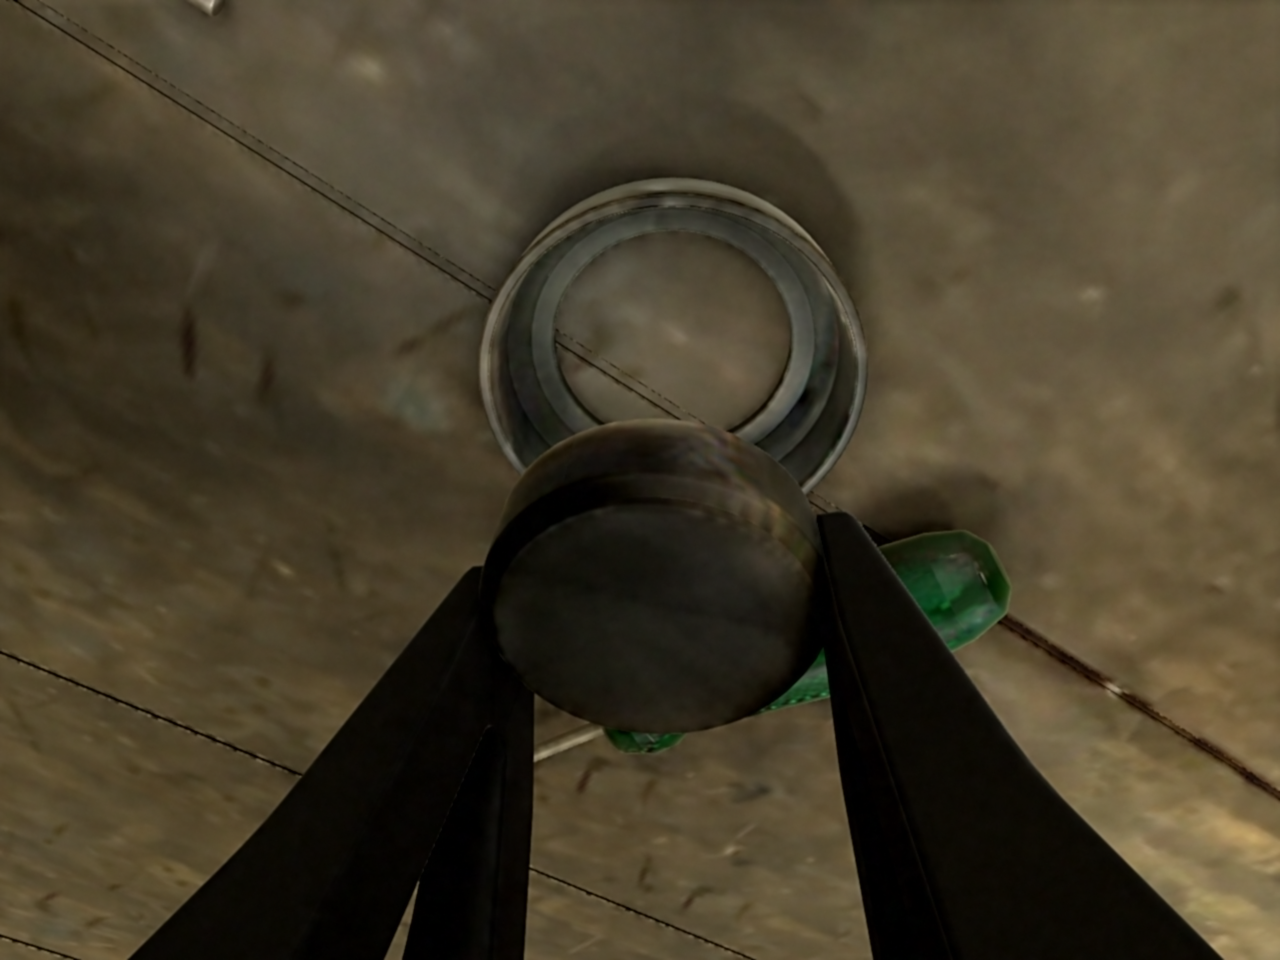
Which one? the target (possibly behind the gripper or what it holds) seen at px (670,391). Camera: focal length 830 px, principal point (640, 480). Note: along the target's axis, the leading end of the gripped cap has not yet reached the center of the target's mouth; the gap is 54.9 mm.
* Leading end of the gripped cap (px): (657, 551)
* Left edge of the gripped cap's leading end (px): (500, 544)
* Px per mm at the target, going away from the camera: 5.5
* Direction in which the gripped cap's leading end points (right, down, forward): [0.05, -0.58, 0.81]
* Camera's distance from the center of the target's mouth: 13.5 cm
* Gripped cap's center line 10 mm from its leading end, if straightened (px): (655, 621)
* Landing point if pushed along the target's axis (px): (666, 325)

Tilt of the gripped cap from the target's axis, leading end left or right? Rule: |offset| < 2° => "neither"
neither

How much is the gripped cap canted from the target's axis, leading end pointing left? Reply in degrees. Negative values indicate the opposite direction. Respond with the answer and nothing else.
-1

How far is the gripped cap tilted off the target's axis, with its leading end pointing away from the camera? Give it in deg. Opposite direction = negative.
-1

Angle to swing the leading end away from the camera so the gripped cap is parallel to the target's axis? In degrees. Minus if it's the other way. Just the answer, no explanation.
1

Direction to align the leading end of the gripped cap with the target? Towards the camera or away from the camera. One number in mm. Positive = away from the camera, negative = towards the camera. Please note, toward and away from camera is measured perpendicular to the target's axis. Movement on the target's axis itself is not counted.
11

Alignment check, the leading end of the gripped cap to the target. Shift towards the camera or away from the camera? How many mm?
11 mm away

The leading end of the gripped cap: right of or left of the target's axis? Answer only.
Left

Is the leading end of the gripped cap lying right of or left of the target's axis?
Left
